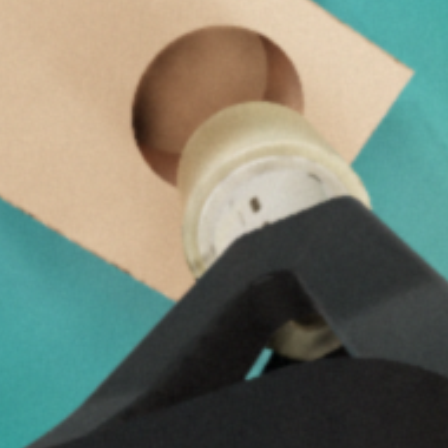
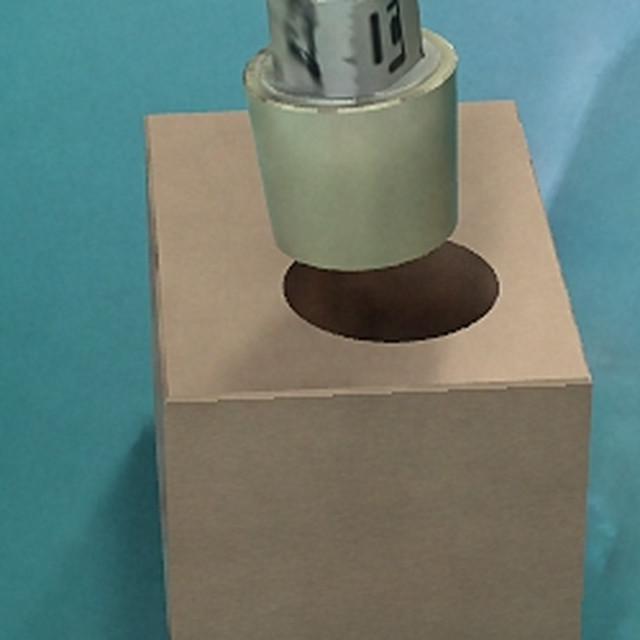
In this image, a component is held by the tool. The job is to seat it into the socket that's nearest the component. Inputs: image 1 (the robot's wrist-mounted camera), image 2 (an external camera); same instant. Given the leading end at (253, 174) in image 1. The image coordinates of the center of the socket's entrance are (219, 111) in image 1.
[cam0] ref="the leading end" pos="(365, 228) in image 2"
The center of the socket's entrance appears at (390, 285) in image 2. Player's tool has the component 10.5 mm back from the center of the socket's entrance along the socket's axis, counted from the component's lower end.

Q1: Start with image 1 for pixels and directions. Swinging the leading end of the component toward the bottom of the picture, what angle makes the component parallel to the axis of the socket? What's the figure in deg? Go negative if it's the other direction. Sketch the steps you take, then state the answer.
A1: Leading end at (253, 174)
10 mm back along its center line: (265, 202)
If it were straight, that would be at (273, 199)
The difference has a component of 2.8 px toward the bottom of the picture
At about 7.66 px/mm, that's 2.8 / 7.66 = 0.4 mm
Its rear end leans asin(0.4 / 10) = 2° that way, so its leading end points toward the top of the picture
=> +2

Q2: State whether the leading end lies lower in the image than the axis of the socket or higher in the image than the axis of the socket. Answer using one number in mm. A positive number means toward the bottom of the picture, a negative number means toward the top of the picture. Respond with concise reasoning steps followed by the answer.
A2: Leading end at (253, 174), socket at (219, 111)
Gap along the axis ≈ 10.5 mm
Pushed straight in, it lands at (234, 150)
Its miss has a component of 40.1 px toward the bottom of the picture
Scale that way ≈ 7.07 px/mm
Offset = 40.1 / 7.07 = 5.7 mm
=> +5.7

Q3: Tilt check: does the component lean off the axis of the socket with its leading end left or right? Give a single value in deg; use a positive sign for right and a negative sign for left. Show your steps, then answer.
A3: Leading end at (253, 174)
10 mm back along its center line: (265, 202)
If it were straight, that would be at (273, 199)
The difference has a component of 7.9 px left
At about 7.99 px/mm, that's 7.9 / 7.99 = 1.0 mm
Its rear end leans asin(1.0 / 10) = 6° that way, so its leading end points right
=> +6

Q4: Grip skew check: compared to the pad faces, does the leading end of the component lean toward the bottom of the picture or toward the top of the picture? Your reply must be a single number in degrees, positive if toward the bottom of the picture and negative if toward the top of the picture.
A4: +3
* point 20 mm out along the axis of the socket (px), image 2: (392, 126)
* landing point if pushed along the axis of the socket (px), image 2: (365, 310)
